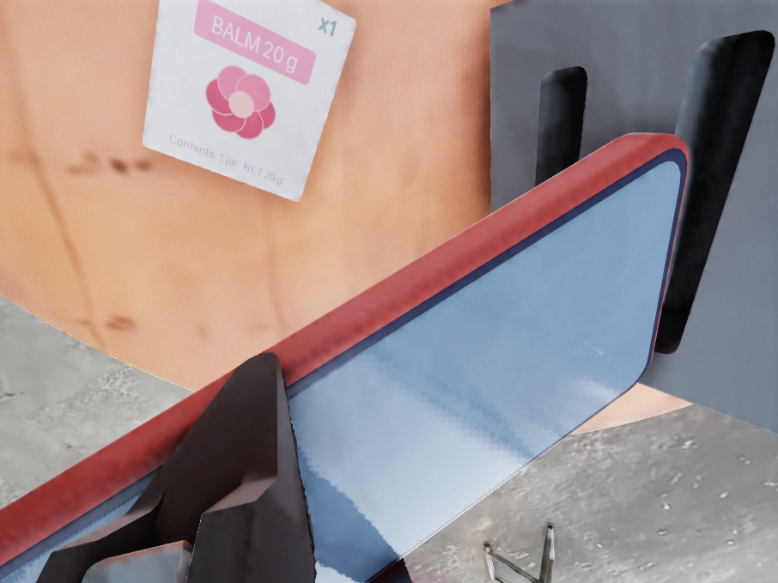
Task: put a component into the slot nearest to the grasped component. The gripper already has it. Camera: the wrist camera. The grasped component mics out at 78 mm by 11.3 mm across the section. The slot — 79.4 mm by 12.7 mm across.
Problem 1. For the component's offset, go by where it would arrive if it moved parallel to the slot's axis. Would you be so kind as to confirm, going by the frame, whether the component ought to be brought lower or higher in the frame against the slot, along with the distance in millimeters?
Higher, 10 mm
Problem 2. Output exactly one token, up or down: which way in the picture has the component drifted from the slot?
down
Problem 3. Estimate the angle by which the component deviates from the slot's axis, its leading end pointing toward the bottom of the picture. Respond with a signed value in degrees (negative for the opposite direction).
-13
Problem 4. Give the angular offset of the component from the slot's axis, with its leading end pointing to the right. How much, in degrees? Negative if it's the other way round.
7
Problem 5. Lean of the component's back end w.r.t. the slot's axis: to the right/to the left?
left
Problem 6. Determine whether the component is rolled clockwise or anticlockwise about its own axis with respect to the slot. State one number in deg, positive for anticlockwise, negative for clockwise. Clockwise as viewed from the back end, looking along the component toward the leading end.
-1
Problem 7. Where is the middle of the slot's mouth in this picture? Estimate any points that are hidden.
[683, 226]
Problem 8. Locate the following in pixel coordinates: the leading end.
[650, 270]
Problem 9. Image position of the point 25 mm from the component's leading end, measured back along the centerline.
[579, 318]
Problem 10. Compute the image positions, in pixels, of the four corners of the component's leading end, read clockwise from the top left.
[644, 141], [698, 143], [653, 364], [620, 348]
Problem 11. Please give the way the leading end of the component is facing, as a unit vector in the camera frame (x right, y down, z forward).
[0.84, -0.52, 0.14]
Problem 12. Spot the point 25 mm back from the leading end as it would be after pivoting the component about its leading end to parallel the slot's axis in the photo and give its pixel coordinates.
[600, 311]
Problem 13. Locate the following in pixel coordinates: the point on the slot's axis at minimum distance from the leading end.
[670, 237]
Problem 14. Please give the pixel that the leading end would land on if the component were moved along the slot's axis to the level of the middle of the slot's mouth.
[662, 259]
